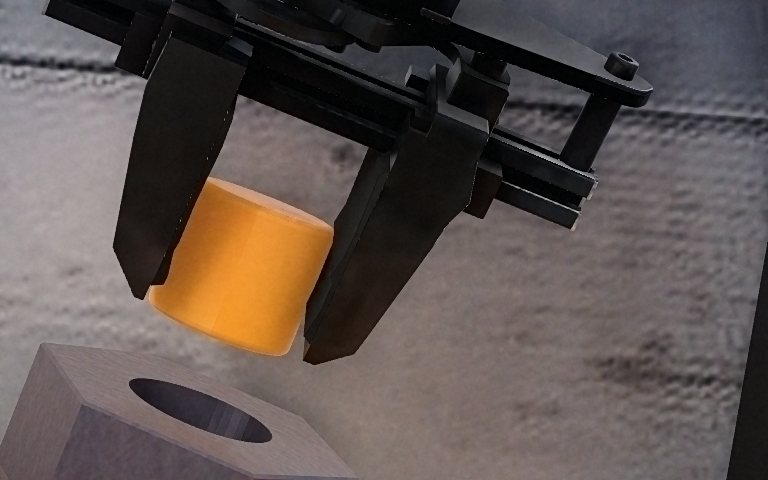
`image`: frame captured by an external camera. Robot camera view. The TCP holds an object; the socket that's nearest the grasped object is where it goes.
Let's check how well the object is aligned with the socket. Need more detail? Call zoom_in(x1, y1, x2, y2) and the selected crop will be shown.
zoom_in(0, 120, 350, 470)
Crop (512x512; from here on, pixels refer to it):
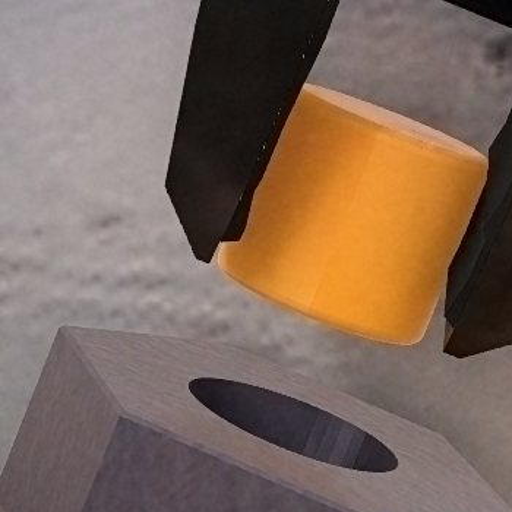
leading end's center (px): (317, 305)
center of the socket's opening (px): (293, 423)
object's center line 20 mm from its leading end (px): (376, 156)
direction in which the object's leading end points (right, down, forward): [-0.37, 0.92, 0.08]
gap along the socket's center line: 15 mm
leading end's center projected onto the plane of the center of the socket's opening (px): (272, 415)

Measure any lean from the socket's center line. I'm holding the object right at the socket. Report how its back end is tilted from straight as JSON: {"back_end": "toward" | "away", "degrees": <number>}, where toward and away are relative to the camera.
{"back_end": "away", "degrees": 3}

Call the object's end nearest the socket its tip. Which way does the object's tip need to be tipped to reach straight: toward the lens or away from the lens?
Away from the lens, by 3°.

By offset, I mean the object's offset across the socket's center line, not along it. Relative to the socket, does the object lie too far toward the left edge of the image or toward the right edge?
It lies too far toward the left edge.

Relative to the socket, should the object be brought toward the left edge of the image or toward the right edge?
It should be brought toward the right edge.

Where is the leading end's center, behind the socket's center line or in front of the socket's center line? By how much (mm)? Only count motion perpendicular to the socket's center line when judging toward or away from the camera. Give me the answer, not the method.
0 mm
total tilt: 3°
